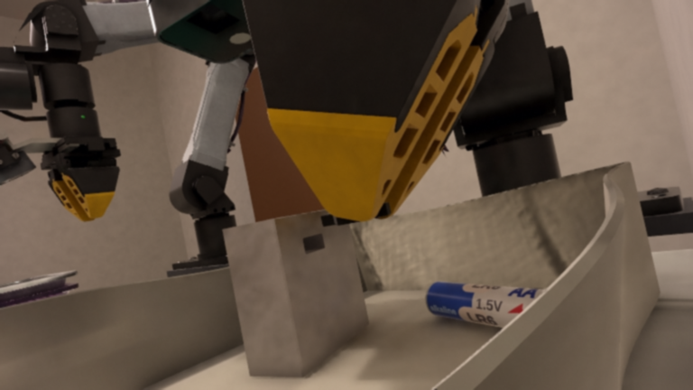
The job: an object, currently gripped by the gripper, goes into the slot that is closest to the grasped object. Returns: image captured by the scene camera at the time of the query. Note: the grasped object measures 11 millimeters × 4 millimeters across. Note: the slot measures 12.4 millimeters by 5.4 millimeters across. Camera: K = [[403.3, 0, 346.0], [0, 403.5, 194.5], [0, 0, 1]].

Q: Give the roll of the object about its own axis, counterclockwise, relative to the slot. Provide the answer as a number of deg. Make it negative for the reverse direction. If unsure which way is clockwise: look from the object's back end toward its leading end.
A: 4
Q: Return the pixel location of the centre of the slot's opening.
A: [314, 243]
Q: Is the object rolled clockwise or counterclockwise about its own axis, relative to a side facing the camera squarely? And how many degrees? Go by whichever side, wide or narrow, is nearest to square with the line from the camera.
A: 6 degrees counterclockwise
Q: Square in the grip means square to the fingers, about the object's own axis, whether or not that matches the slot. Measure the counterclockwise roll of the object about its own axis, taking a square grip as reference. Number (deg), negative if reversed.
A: 5
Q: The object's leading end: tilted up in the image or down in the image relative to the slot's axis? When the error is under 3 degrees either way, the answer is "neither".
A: neither
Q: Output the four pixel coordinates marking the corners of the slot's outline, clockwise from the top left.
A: [302, 238], [322, 233], [325, 247], [305, 254]
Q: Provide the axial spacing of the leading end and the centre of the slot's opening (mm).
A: 5
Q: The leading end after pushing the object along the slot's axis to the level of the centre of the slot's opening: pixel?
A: [311, 222]
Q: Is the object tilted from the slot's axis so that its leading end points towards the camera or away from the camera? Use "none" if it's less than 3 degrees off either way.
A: none
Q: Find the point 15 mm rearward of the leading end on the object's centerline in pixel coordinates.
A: [363, 213]
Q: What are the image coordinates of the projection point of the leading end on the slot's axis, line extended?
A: [326, 241]
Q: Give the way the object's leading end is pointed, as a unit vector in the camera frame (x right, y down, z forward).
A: [-0.87, 0.19, 0.46]
